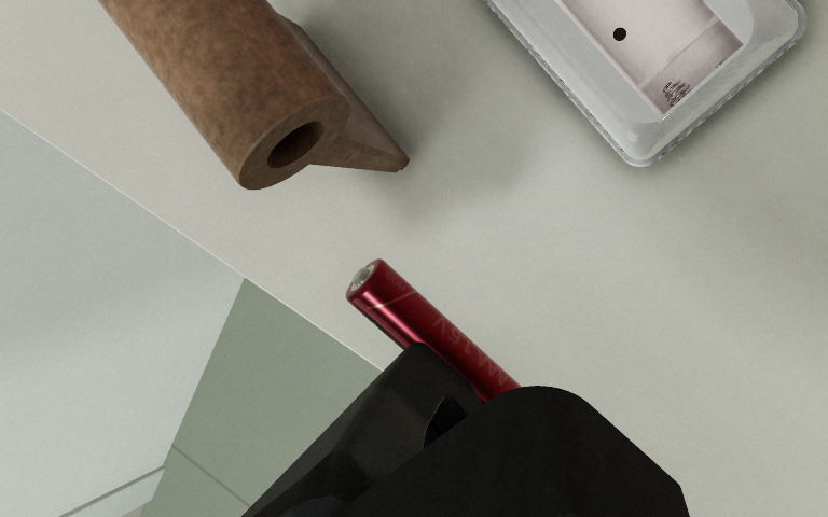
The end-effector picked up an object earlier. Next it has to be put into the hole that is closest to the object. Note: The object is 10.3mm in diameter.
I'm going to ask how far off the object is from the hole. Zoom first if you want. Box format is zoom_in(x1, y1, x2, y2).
zoom_in(90, 90, 480, 480)
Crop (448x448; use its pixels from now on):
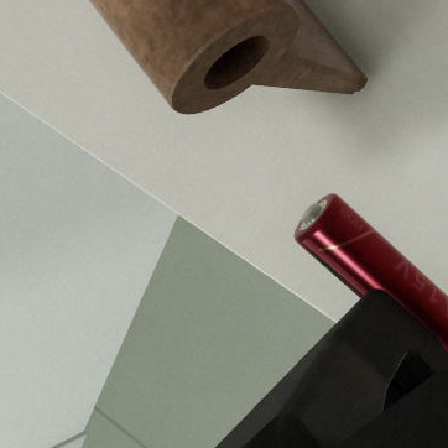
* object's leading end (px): (308, 210)
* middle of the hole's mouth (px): (237, 62)
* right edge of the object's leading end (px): (329, 187)
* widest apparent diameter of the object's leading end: 61 px
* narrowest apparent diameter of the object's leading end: 16 px
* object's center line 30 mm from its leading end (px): (436, 325)
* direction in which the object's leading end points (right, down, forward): [-0.70, -0.65, -0.28]
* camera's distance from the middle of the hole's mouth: 17.1 cm
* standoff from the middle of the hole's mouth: 29.4 mm
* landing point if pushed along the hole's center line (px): (201, 73)

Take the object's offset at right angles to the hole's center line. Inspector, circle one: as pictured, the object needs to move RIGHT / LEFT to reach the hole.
Right

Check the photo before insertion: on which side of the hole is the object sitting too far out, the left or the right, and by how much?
The left, 5.9 mm

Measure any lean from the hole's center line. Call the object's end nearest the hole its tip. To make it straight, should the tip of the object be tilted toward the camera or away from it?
The tip should be tilted 27° away from the camera.

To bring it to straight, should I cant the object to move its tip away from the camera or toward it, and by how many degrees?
Tip away from the camera, 27°

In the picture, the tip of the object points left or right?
left

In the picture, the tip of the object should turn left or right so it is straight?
right

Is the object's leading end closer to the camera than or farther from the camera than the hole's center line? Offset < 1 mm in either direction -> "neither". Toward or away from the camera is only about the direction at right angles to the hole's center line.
closer

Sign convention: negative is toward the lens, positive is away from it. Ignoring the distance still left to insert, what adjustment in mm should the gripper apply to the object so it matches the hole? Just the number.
6.1
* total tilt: 28 deg
